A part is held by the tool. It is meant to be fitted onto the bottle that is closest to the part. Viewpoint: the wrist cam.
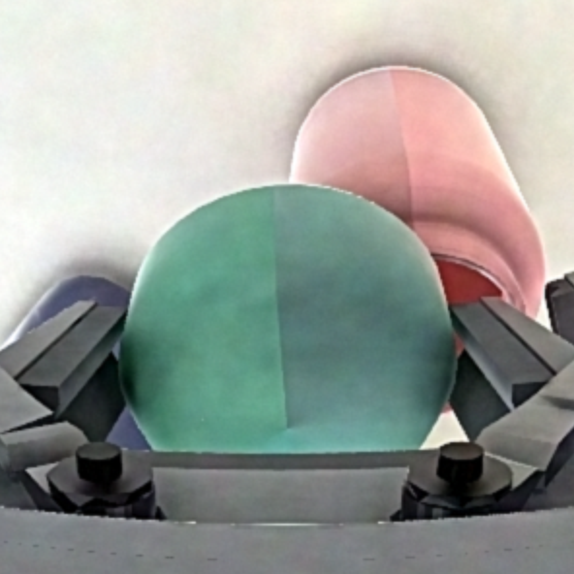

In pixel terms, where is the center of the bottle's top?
[417, 341]

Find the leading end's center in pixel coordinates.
[287, 314]

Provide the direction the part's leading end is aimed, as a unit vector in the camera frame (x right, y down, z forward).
[0.09, -0.32, 0.94]

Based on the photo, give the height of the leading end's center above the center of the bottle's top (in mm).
8 mm

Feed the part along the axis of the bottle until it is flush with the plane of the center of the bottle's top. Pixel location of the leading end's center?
[289, 297]

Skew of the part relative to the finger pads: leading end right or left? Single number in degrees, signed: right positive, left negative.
0

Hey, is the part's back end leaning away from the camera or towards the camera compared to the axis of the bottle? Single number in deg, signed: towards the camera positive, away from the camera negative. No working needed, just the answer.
0

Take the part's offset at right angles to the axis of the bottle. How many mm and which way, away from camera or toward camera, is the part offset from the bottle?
14 mm toward the camera.

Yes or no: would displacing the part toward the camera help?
No

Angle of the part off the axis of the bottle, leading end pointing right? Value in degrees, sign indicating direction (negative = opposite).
-4

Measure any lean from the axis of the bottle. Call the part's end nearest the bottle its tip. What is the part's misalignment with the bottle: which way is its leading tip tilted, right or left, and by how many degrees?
Left, 4 degrees

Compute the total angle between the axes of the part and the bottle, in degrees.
4°
